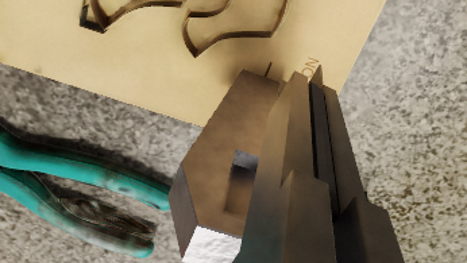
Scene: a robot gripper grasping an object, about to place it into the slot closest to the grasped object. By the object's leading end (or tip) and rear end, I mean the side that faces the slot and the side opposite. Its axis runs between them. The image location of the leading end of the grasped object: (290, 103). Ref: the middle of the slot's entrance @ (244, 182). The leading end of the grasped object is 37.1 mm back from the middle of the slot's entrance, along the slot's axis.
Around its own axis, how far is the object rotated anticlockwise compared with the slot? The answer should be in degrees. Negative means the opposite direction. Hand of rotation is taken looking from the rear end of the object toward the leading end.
-5.7
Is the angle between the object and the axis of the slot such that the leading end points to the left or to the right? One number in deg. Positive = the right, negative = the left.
-5.0
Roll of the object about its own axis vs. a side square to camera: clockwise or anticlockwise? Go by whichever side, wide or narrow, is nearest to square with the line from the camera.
Anticlockwise
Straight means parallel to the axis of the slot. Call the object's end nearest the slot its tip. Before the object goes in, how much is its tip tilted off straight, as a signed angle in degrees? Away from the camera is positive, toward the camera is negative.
-12.2°
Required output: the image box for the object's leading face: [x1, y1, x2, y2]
[273, 80, 304, 129]
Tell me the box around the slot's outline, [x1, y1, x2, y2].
[221, 149, 263, 221]
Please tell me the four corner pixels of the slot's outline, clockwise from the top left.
(235, 149), (263, 158), (254, 221), (221, 211)
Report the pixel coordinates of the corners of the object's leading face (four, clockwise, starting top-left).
(280, 80), (304, 94), (303, 129), (273, 113)
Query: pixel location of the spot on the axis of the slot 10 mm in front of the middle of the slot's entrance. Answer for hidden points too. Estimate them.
(254, 161)
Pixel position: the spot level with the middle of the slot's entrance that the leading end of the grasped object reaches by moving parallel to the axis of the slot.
(250, 186)
